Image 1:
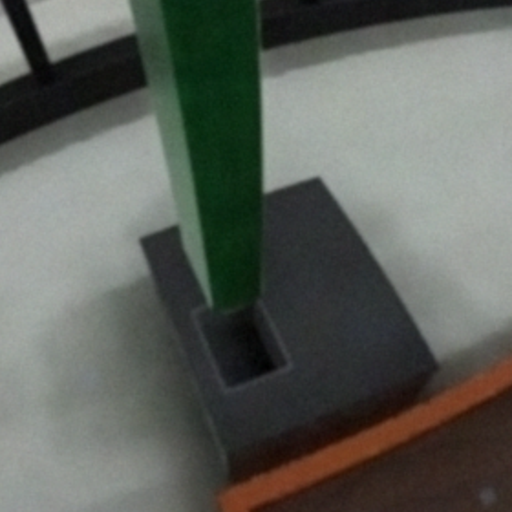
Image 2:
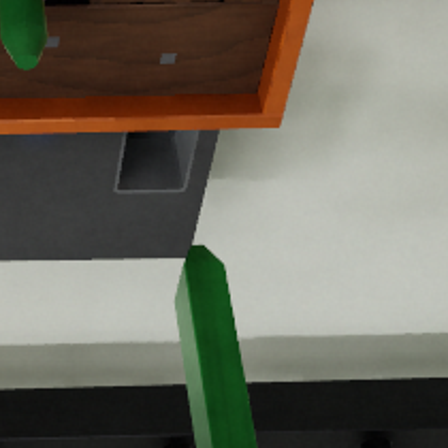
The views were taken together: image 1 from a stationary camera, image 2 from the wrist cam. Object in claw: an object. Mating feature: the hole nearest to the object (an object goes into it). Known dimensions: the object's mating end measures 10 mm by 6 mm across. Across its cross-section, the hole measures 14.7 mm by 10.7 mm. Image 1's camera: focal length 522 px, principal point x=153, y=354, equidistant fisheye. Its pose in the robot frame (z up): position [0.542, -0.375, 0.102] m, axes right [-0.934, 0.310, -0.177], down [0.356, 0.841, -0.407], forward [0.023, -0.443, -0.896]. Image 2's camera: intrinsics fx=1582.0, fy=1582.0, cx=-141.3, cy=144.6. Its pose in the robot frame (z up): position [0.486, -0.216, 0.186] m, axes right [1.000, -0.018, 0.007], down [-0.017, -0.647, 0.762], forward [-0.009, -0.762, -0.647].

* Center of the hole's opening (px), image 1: x=240, y=338
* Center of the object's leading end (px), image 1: x=224, y=292
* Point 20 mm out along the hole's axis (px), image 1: x=235, y=270
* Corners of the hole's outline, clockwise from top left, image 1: x=193, y=313, x=252, y=291, x=289, y=365, x=226, y=390
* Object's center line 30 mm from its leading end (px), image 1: x=200, y=92
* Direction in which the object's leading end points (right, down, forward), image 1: [0.17, 0.42, 0.89]
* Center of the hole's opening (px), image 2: x=155, y=160
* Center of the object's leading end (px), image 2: x=194, y=255
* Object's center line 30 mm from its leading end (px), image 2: x=223, y=433
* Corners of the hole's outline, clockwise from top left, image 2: x=127, y=131, x=196, y=130, x=183, y=189, x=117, y=190
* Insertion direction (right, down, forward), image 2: [-0.01, -0.76, 0.65]
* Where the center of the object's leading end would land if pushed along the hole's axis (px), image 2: x=175, y=148
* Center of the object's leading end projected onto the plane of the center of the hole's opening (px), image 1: x=232, y=360
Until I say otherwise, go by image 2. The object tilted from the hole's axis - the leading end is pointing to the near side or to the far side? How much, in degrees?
0°
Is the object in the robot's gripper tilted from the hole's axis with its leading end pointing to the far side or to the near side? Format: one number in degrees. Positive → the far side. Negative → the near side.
0
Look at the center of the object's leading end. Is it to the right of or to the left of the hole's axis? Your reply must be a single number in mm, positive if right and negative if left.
3
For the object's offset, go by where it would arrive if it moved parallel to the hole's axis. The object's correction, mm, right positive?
-3 mm
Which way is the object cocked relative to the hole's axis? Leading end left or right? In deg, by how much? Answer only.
Right, 1°
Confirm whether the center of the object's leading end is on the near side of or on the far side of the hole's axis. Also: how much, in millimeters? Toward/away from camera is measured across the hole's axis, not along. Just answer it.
Near side, 2 mm
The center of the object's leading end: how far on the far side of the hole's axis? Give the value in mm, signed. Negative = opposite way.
-2
